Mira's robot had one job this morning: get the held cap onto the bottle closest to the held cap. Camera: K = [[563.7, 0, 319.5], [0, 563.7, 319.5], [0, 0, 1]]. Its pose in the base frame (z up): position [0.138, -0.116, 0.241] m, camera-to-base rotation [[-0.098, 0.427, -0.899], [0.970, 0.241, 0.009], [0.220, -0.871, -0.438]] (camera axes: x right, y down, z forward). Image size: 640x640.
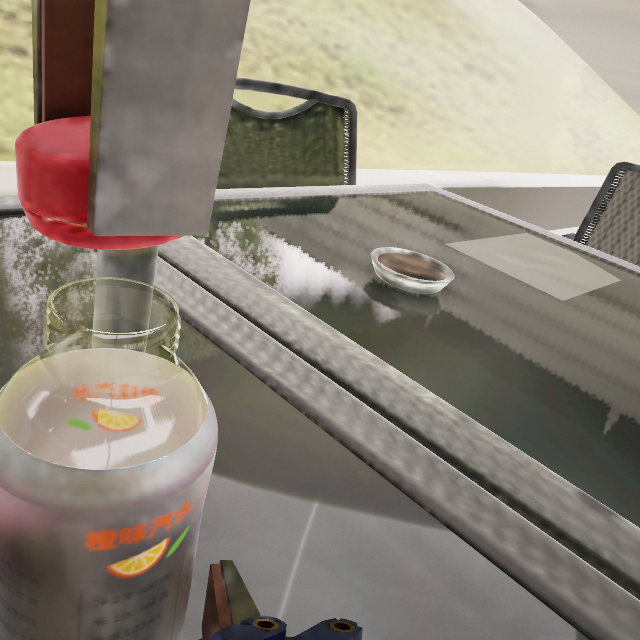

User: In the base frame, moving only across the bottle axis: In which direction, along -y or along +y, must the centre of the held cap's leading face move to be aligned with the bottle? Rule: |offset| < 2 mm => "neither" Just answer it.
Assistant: neither
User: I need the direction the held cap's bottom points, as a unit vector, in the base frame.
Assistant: [-0.11, 0.11, -0.99]
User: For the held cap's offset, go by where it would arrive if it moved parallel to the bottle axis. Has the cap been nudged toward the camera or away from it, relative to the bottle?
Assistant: Away from it
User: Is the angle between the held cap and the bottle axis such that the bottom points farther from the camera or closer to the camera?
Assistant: farther
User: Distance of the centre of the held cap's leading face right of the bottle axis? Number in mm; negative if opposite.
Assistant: 0
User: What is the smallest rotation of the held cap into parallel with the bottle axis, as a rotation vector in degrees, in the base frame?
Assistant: [-6, -7, 0]
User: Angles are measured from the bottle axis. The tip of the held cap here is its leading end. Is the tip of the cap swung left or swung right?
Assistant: It's swung right.
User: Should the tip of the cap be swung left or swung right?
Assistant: It should be swung left.
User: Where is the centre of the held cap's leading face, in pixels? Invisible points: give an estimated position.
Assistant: x=120, y=216
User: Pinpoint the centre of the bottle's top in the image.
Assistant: x=115, y=303
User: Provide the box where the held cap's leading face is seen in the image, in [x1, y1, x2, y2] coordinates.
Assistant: [28, 187, 204, 253]
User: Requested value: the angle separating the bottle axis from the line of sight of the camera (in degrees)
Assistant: 62 deg
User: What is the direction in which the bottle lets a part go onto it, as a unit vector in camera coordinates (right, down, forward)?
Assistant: [-0.22, 0.87, 0.44]
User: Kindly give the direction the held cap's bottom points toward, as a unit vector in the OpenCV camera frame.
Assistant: [-0.10, 0.84, 0.54]
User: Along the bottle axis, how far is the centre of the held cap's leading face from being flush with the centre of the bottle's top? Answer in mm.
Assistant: 22 mm
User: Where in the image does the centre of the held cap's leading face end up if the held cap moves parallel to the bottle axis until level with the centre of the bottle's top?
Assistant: x=114, y=300
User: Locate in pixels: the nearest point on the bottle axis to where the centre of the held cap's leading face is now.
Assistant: x=121, y=218
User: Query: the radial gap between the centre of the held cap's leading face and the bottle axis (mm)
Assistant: 2 mm
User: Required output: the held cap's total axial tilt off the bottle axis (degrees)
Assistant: 9 deg
